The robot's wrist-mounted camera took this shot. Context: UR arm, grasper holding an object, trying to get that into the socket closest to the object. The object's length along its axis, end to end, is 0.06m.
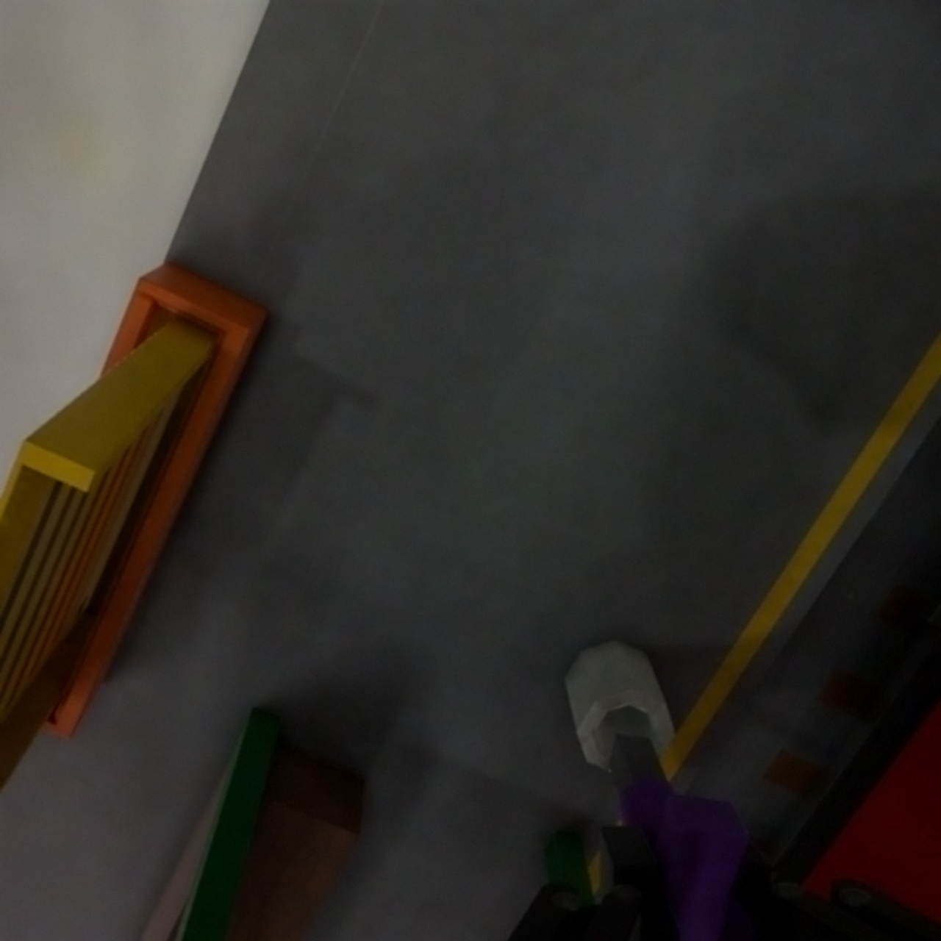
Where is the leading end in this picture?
(627, 745)
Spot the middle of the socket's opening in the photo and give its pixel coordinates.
(626, 733)
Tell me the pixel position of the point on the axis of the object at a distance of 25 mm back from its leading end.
(649, 806)
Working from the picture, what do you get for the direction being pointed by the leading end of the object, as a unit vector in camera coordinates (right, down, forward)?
[-0.03, -0.23, 0.97]
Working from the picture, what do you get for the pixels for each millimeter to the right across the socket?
4.2
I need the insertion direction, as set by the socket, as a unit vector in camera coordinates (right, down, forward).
[-0.03, -0.33, 0.94]
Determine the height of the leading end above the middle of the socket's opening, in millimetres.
10.8
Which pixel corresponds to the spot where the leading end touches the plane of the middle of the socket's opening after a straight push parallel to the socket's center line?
(619, 718)
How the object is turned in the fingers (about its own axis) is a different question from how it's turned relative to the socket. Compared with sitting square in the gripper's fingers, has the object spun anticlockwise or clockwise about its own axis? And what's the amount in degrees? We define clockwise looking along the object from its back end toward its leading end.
9.5 deg clockwise
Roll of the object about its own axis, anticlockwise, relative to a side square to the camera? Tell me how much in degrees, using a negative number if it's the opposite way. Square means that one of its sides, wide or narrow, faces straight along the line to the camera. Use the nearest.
-30.0
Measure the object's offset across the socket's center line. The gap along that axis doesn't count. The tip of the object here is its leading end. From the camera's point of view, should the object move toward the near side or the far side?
Toward the far side.
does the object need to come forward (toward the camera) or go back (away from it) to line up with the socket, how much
back, 4.7 mm
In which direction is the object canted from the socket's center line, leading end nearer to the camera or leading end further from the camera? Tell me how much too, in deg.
5.5 deg further
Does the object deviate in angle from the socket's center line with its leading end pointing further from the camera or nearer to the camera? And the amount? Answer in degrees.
5.5 deg further
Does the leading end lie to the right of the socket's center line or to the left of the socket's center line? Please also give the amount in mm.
0.6 mm left
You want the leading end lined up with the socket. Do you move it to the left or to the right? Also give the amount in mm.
0.6 mm right
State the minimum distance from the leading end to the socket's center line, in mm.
4.7
